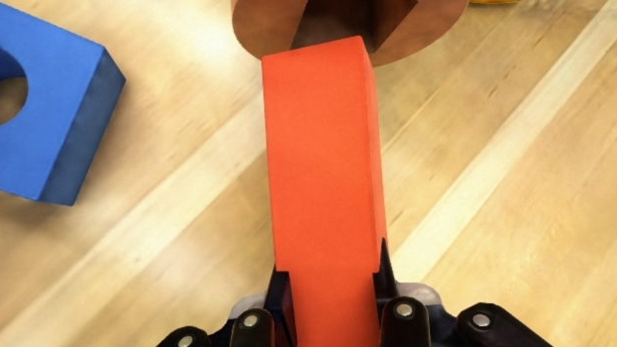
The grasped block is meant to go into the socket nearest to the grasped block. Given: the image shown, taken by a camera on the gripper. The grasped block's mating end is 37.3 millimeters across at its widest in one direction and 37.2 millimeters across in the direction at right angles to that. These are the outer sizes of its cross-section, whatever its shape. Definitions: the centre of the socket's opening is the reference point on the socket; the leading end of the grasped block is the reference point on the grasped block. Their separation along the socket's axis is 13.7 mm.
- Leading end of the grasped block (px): [322, 66]
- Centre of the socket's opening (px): [348, 27]
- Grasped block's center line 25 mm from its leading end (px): [327, 129]
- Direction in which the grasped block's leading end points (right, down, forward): [-0.08, -1.00, 0.02]
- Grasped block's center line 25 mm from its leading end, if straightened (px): [328, 129]
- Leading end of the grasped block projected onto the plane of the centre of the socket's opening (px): [319, 32]

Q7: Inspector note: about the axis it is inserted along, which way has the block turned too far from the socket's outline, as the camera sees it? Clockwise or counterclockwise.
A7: counterclockwise

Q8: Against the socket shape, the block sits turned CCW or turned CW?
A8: CCW

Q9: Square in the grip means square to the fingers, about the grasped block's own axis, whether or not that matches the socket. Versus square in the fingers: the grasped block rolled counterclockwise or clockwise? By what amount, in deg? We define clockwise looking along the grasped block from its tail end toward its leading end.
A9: 8 degrees counterclockwise

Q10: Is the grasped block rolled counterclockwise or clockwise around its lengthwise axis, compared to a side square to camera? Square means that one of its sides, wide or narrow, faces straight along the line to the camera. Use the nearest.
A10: Counterclockwise

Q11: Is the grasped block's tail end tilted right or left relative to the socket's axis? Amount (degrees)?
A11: 0 degrees
